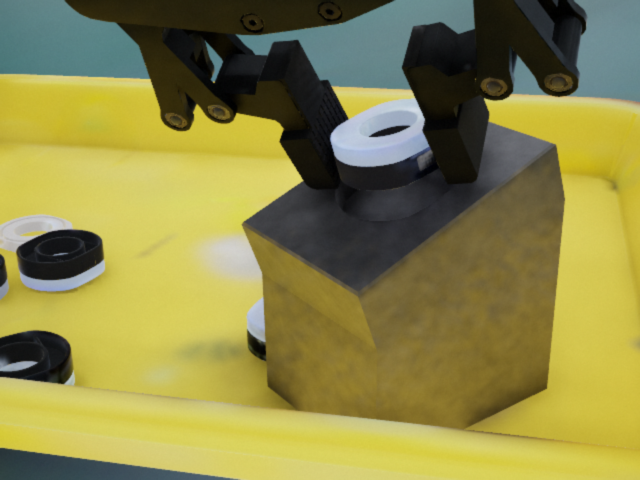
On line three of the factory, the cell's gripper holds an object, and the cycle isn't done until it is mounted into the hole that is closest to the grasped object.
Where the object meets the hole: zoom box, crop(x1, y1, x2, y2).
crop(290, 40, 560, 310)
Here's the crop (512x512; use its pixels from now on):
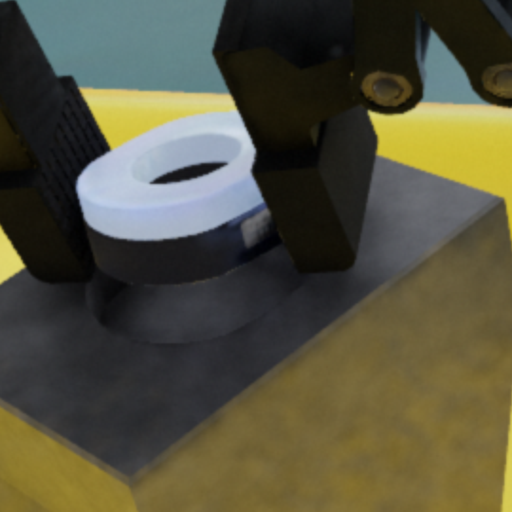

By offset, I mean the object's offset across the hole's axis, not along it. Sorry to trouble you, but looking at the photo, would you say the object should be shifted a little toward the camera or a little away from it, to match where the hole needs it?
toward

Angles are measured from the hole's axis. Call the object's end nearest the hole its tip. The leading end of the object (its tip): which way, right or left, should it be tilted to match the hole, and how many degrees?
Right, 2°

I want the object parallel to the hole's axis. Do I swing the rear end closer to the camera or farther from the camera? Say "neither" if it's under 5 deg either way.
closer

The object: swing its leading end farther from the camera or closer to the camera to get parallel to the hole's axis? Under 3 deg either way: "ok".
farther
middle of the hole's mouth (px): (205, 264)
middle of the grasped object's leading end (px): (203, 231)
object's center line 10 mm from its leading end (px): (185, 157)
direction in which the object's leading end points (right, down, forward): [0.26, 0.85, 0.47]
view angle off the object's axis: 65 deg
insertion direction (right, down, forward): [0.28, 0.76, 0.58]
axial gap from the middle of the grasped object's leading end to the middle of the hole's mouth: 3.5 mm
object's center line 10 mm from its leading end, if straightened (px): (183, 163)
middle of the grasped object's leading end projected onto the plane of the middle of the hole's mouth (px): (210, 254)
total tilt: 8 deg
